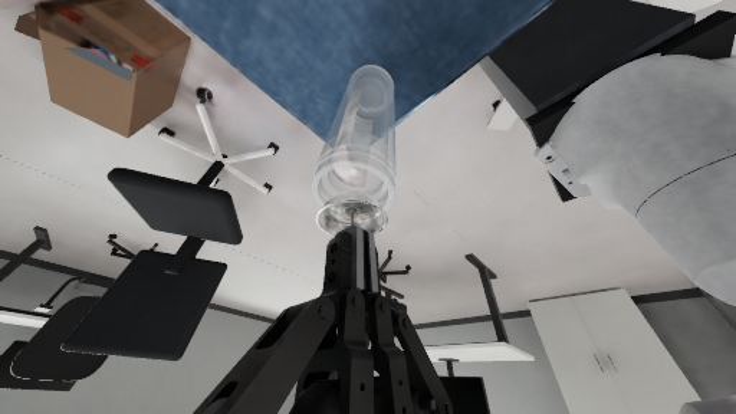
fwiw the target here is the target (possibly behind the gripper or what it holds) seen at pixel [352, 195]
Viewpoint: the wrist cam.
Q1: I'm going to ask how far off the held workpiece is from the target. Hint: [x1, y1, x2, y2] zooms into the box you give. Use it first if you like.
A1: [320, 160, 470, 310]
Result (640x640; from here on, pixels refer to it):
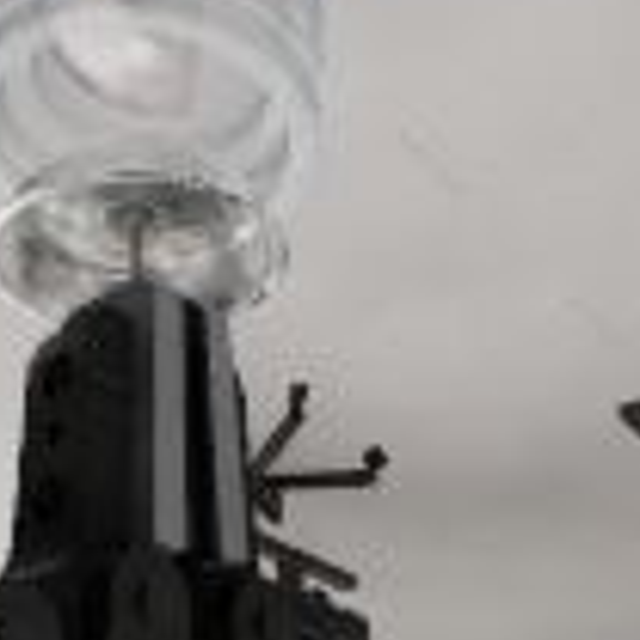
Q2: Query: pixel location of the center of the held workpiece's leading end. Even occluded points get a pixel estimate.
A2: [136, 190]
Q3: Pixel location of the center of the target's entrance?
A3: [138, 150]
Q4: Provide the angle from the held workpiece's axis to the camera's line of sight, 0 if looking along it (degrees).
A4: 54
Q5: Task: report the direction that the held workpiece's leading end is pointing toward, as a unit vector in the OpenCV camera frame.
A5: [-0.04, -0.81, 0.58]
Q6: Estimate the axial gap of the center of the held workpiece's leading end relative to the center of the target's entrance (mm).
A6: 11.9
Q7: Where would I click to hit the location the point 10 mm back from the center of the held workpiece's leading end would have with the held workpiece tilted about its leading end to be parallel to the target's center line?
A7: [129, 237]
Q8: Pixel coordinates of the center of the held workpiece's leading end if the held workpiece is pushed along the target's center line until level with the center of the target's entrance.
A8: [143, 138]
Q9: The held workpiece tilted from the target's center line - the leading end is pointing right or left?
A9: left
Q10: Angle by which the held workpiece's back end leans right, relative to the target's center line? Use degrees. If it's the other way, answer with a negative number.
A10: 6
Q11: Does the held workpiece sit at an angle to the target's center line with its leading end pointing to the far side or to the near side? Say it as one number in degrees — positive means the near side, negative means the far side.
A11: 4
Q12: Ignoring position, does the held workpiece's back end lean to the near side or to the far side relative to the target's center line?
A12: far side
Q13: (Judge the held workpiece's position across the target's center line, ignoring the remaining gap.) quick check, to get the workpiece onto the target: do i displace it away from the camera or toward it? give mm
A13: away from the camera, 3.3 mm
